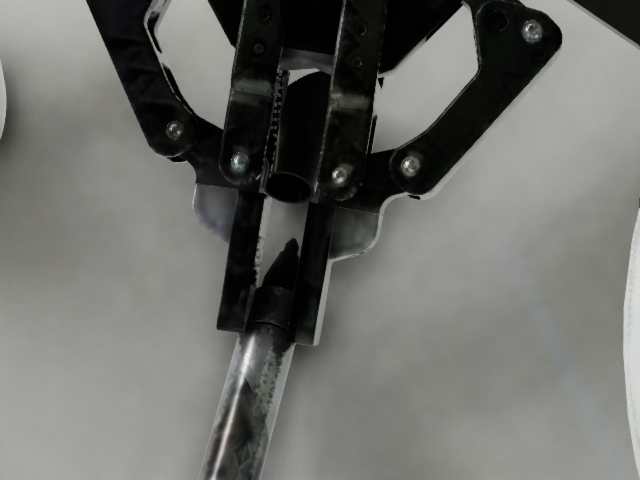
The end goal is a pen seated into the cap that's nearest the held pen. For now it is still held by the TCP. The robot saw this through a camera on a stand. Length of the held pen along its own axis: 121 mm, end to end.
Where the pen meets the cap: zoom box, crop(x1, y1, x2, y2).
crop(150, 110, 390, 350)
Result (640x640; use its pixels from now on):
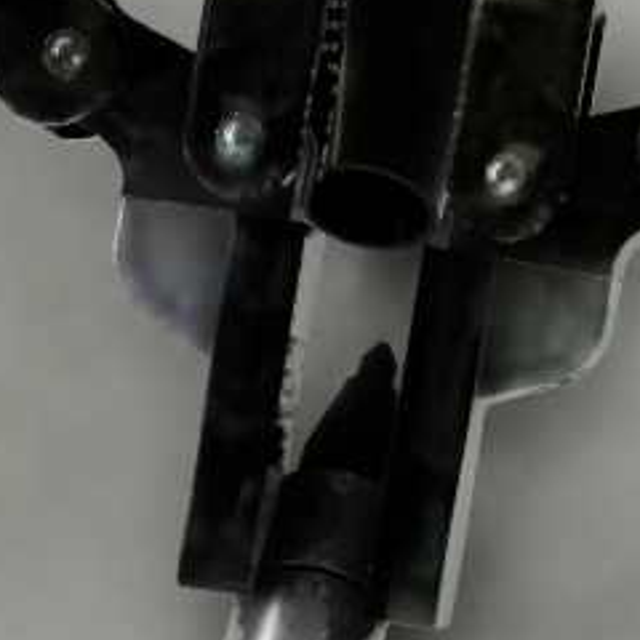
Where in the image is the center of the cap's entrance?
(366, 206)
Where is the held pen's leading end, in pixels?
(384, 344)
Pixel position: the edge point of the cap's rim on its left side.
(303, 191)
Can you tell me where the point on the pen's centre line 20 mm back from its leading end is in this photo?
(344, 489)
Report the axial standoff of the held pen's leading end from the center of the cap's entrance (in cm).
1.66
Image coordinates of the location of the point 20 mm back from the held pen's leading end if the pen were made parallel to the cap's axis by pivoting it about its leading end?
(345, 505)
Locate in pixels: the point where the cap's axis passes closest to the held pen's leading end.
(334, 336)
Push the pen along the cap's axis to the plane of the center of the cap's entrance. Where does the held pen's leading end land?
(415, 215)
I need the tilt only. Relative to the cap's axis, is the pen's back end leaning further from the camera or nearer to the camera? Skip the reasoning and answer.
Nearer
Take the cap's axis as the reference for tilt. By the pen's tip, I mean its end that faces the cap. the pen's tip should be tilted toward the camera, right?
yes
